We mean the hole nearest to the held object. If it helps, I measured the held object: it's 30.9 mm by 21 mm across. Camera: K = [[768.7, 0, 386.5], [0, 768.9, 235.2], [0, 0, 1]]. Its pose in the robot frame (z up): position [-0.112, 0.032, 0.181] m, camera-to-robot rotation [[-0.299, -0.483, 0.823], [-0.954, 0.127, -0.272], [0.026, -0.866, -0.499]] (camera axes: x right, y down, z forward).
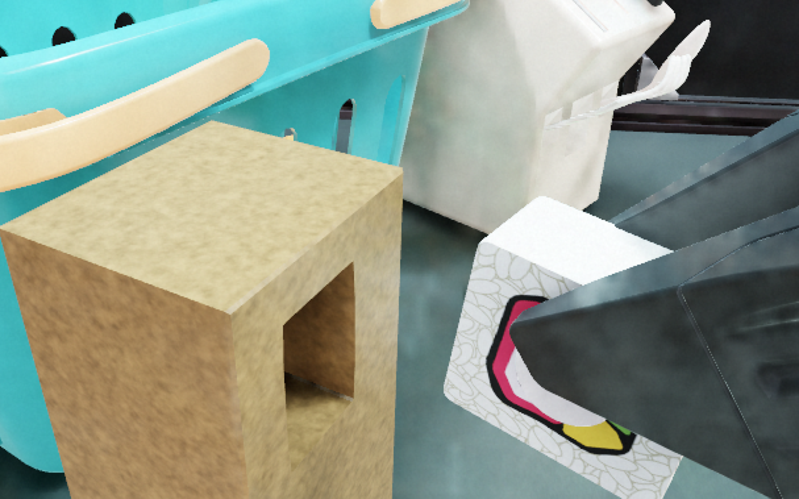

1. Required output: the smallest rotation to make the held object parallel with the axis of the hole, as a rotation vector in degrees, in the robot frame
[-4, 5, 6]
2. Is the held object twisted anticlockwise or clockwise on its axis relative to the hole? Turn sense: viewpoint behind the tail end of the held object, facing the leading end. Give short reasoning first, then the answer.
Across its leading end, its midline runs from [469, 365] to [509, 212]
Matched to the hole, that would run from [471, 363] to [507, 214]
So it's rolled about 3° clockwise
Answer: clockwise
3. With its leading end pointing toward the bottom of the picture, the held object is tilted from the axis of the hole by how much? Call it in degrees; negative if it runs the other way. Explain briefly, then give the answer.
Leading end at [488, 293]
10 mm back along its center line: [543, 321]
If it were straight, that would be at [547, 312]
The difference has a component of 9.8 px toward the bottom of the picture
At about 6.34 px/mm, that's 9.8 / 6.34 = 1.5 mm
Its tail end leans asin(1.5 / 10) = 9° that way, so its leading end points toward the top of the picture
Answer: -9
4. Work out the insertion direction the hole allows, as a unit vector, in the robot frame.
[0.71, 0.70, 0.00]
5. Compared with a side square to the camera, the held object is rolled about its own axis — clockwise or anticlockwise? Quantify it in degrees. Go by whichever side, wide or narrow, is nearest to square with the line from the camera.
anticlockwise, 35°
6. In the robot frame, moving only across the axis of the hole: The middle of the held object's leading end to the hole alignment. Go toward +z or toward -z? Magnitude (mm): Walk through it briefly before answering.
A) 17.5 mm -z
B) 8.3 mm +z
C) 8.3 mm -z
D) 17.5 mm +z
Move toward the bottom of the picture ≈ 20.6 mm, along [-0.45, 0.46, -0.77]
Move away from the viewer ≈ 2.6 mm, along [0.54, -0.55, -0.64]
z: 20.6 × -0.77 + 2.6 × -0.64 = -17.5 mm
Answer: A
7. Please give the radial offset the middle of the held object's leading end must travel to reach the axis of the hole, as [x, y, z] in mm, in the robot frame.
[-7.9, 8.0, -17.5]
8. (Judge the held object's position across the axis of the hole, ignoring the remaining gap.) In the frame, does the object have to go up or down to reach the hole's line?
It has to go down in the frame.
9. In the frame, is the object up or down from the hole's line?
It's up from the line in the frame.
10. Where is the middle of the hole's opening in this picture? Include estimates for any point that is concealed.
[322, 366]
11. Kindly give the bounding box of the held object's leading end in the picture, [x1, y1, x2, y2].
[440, 191, 536, 395]
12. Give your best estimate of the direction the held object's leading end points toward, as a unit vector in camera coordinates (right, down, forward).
[-0.82, -0.40, 0.42]
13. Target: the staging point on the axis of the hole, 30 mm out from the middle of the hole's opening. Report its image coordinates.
[481, 427]
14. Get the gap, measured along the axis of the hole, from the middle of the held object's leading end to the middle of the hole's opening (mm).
25.1 mm
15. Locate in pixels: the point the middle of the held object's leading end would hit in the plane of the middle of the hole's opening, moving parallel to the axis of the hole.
[355, 253]
